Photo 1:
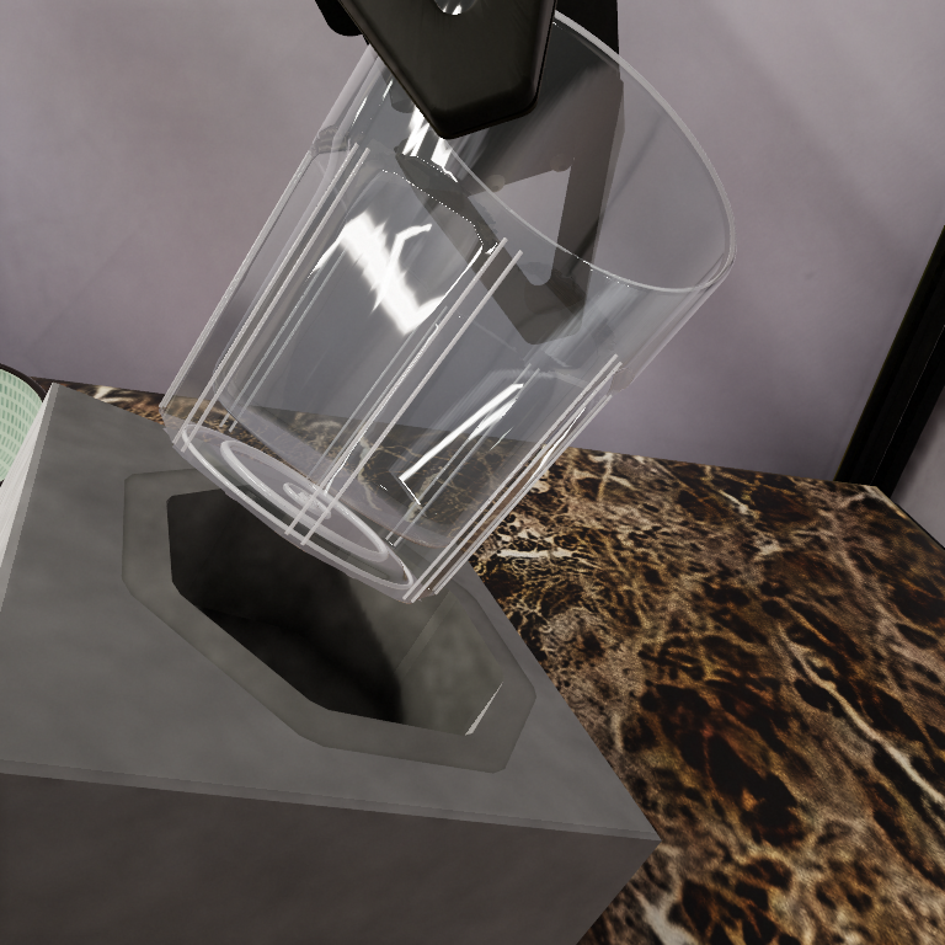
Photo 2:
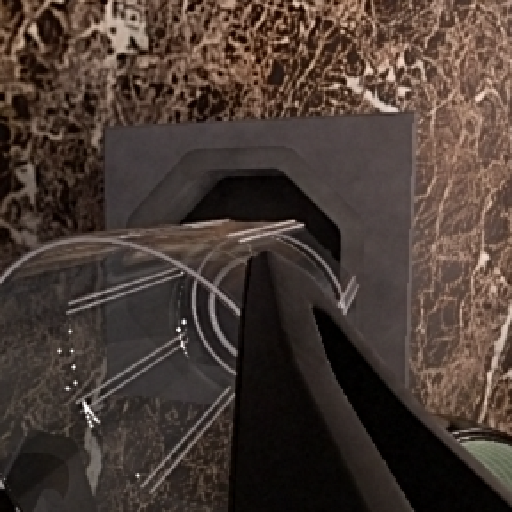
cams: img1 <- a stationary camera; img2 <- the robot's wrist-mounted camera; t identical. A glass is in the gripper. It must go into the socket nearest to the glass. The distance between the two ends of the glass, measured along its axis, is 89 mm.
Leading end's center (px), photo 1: (302, 507)
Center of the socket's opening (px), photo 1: (345, 591)
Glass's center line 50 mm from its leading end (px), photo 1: (445, 312)
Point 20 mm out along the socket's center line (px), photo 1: (396, 512)
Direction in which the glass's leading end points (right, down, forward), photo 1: [-0.59, 0.81, -0.01]
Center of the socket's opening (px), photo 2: (237, 269)
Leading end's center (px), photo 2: (264, 310)
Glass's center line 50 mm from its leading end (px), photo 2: (199, 365)
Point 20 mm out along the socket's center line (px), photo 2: (222, 275)
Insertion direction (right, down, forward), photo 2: [0.31, -0.08, 0.95]
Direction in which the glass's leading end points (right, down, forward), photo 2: [0.45, -0.21, 0.87]
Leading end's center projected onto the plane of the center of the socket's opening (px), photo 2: (269, 306)
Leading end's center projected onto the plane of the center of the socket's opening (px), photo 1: (282, 540)
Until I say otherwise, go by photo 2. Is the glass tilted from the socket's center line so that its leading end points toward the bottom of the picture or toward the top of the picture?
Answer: Up
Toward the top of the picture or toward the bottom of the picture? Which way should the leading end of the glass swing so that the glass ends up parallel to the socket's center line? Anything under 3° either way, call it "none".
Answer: Down
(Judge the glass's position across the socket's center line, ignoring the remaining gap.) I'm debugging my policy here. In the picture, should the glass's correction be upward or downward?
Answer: Upward
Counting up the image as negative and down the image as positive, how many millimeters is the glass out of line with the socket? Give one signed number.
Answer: +13 mm
